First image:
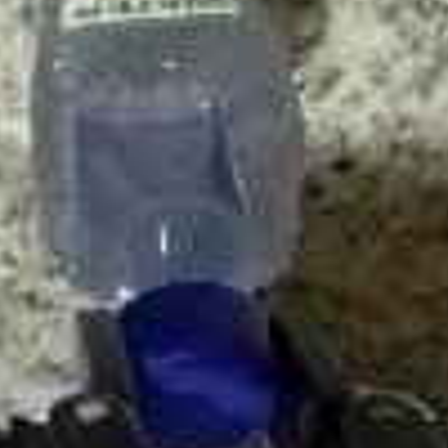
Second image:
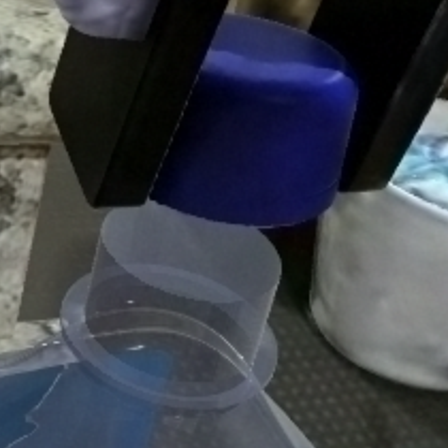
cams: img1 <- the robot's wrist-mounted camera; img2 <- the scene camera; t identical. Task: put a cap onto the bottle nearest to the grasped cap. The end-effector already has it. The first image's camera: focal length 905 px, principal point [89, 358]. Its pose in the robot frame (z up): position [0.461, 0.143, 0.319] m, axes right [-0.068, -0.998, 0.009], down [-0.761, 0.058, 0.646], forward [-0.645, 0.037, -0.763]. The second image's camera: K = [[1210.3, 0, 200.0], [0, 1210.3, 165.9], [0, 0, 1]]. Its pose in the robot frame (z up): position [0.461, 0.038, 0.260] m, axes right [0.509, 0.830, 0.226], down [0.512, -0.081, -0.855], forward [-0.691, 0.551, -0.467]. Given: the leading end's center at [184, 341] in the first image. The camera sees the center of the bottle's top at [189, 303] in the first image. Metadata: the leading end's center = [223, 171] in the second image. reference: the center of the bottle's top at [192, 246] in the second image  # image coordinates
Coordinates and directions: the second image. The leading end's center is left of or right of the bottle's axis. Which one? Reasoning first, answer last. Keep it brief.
Leading end at [223, 171], bottle at [192, 246]
Gap along the axis ≈ 11.8 mm
Pushed straight on, it lands at [203, 243]
Its miss has a component of 10.1 px right
Scale that way ≈ 7.17 px/mm
Offset = 10.1 / 7.17 = 1.4 mm
So: right
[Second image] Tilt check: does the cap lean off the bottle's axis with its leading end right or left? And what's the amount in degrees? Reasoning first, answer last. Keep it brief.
Leading end at [223, 171]
10 mm back along its center line: [237, 104]
If it were straight, that would be at [241, 107]
The difference has a component of 4.6 px left
At about 7.59 px/mm, that's 4.6 / 7.59 = 0.6 mm
Its rear end leans asin(0.6 / 10) = 3° that way, so its leading end points right
So: 3 deg right
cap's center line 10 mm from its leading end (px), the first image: [191, 378]
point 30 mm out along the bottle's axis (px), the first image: [205, 405]
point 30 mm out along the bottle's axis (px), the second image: [245, 52]
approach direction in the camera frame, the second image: [-0.23, 0.85, 0.47]
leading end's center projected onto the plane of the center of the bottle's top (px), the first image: [179, 304]
